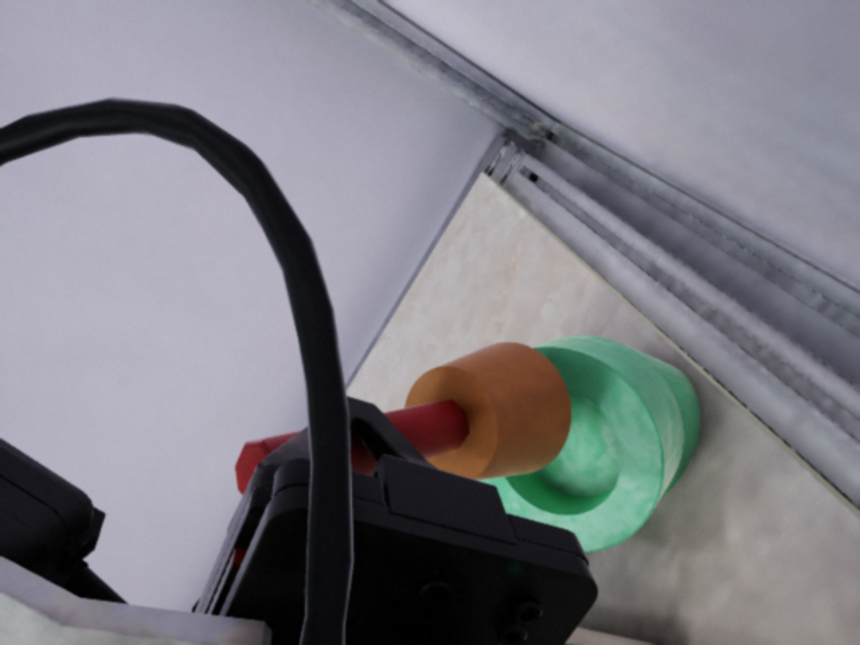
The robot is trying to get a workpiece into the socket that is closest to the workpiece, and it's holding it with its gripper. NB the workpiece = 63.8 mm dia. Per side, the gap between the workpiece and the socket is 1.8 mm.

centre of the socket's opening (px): (554, 450)
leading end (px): (509, 407)
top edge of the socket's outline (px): (556, 386)
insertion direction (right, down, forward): [0.53, -0.10, 0.84]
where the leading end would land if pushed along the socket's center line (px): (529, 397)
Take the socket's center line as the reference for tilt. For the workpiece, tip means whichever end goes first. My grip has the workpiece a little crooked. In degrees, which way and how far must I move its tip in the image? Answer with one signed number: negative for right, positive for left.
4.7°
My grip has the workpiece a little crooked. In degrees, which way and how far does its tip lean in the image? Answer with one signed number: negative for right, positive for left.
-4.7°
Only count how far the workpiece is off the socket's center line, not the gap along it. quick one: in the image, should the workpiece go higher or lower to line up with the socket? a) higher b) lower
b
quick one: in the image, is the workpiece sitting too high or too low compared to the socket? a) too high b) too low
a
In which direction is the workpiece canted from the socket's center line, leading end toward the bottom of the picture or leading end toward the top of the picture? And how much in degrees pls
down, 4.6 degrees
